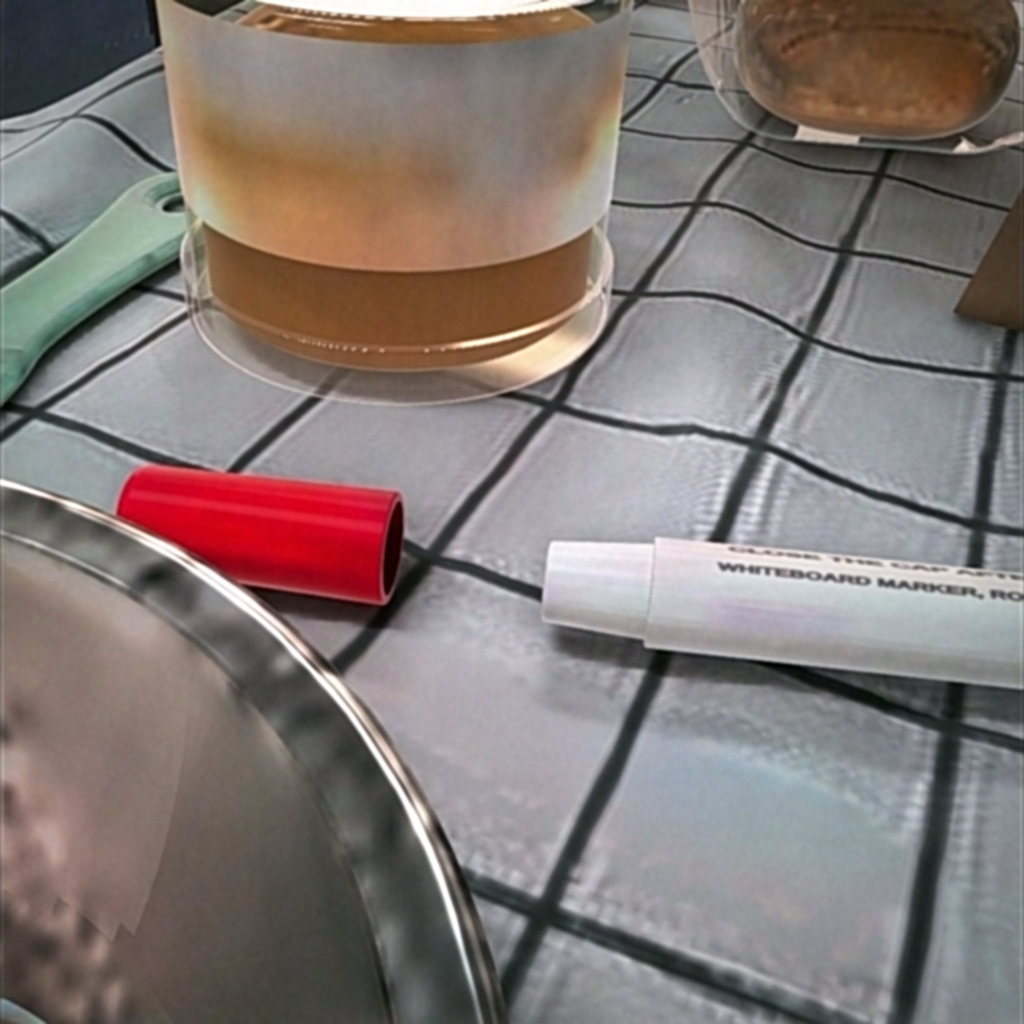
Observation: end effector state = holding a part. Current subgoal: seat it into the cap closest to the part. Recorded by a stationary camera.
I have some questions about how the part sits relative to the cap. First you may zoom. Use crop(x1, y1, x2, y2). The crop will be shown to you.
crop(320, 200, 950, 830)
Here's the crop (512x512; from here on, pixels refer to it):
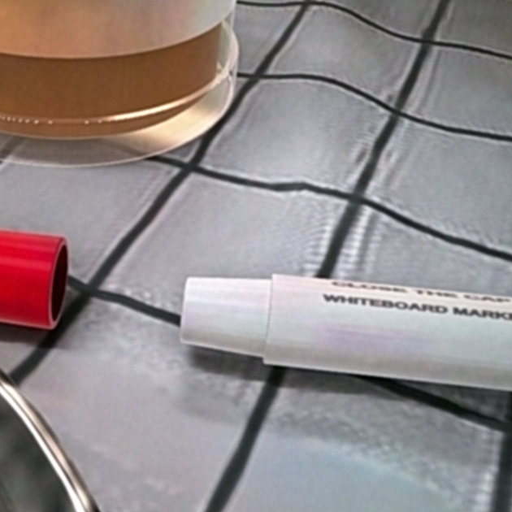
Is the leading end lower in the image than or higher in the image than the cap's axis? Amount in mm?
lower, 1.8 mm
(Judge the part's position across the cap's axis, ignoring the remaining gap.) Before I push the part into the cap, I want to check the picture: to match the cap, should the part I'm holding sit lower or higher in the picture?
higher
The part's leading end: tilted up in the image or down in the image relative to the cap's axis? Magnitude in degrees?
down, 1°
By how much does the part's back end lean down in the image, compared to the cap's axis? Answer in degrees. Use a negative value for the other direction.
-1
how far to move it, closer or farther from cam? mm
farther, 2.0 mm
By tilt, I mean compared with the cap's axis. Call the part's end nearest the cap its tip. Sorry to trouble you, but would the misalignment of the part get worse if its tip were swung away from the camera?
Yes
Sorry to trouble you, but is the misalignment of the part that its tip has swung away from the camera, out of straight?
Yes
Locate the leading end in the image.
[183, 309]
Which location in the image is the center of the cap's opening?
[59, 282]
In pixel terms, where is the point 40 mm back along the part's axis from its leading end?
[427, 335]
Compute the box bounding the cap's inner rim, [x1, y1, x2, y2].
[50, 244, 67, 321]
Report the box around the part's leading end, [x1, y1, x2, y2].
[179, 276, 187, 342]
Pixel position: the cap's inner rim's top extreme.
[64, 244]
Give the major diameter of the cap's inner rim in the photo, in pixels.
77 px
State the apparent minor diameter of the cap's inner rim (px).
13 px
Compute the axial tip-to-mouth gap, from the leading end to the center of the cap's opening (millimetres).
21.9 mm
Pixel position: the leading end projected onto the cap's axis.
[185, 299]
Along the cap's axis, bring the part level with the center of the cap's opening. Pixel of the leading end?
[56, 293]
